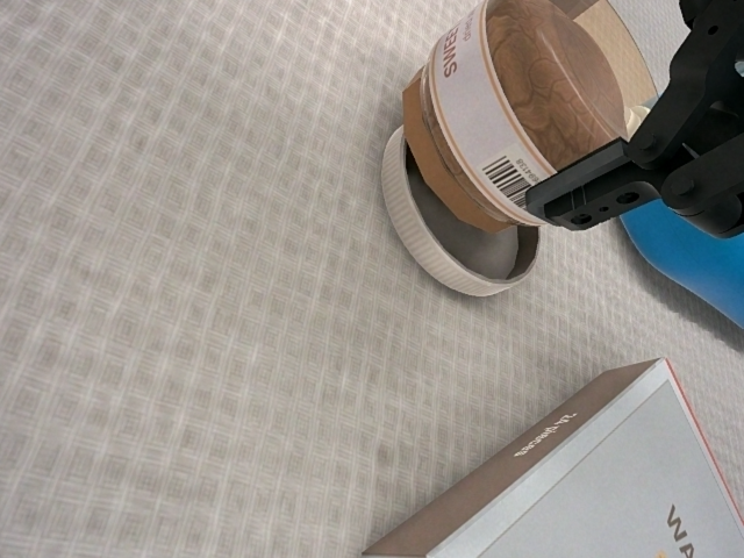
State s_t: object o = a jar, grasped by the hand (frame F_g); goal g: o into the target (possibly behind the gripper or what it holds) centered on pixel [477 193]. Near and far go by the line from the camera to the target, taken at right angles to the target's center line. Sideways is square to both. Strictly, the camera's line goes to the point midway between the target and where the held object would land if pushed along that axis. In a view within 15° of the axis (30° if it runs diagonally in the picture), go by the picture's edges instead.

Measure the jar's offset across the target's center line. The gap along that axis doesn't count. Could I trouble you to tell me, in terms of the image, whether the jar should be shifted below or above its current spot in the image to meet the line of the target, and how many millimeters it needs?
Below, 17.1 mm
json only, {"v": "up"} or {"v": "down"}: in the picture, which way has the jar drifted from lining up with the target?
{"v": "up"}
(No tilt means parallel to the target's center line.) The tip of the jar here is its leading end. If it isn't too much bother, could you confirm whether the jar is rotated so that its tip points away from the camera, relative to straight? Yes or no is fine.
No
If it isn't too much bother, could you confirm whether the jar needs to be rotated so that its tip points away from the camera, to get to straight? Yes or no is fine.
Yes
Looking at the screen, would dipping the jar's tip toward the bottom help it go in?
Yes
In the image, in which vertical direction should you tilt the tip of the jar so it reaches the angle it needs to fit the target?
Down
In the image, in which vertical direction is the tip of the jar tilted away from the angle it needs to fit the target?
Up
